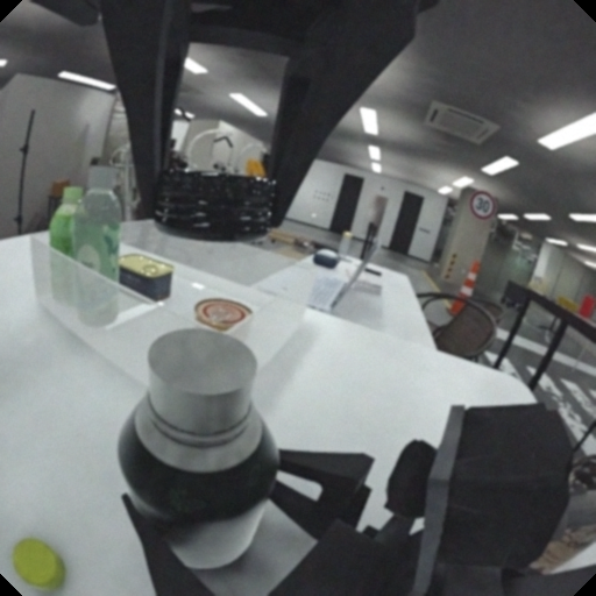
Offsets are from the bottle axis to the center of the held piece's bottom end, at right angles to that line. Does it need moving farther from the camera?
No.
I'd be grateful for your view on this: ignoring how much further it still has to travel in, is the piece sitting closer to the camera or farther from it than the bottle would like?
farther
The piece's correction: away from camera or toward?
Toward the camera.
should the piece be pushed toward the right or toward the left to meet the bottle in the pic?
toward the right
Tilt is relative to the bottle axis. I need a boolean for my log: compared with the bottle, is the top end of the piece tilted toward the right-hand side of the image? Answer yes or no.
no
